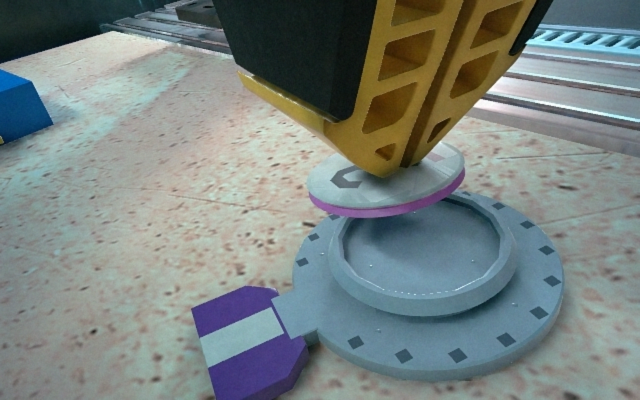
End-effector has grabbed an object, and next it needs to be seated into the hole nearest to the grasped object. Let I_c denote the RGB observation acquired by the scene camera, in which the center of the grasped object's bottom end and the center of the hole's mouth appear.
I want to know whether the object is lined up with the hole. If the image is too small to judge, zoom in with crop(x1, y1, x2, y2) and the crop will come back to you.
crop(210, 20, 580, 390)
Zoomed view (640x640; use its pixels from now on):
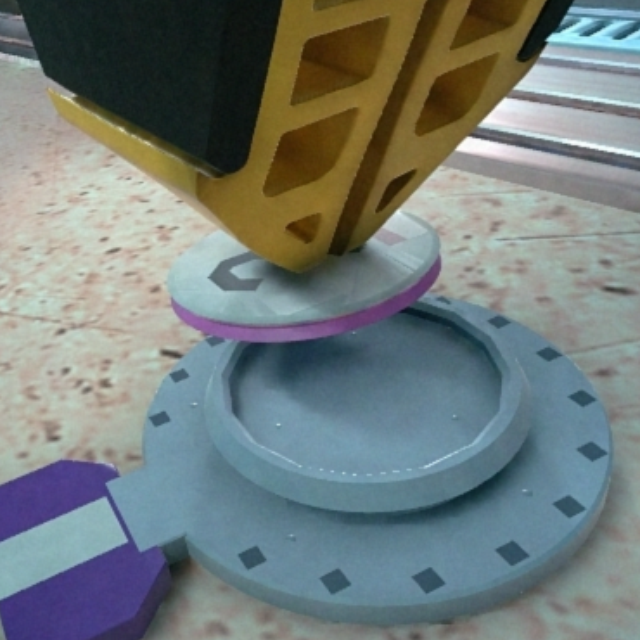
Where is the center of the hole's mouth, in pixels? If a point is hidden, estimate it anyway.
(360, 372)
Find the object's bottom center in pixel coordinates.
(301, 274)
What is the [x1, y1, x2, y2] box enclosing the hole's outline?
[225, 297, 505, 471]
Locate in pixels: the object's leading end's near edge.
(300, 343)
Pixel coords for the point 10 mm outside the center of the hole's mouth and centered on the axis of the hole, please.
(358, 319)
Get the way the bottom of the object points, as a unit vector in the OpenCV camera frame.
[0.20, 0.87, 0.45]
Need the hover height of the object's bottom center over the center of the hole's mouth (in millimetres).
16.3
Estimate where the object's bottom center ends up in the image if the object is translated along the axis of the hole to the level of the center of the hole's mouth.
(309, 360)
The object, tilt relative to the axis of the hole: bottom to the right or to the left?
right
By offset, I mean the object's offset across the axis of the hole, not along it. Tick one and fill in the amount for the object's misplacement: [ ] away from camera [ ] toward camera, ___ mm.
Away from camera, 3.7 mm
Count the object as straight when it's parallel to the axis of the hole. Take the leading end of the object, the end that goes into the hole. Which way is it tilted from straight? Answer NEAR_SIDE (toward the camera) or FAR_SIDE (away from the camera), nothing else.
NEAR_SIDE
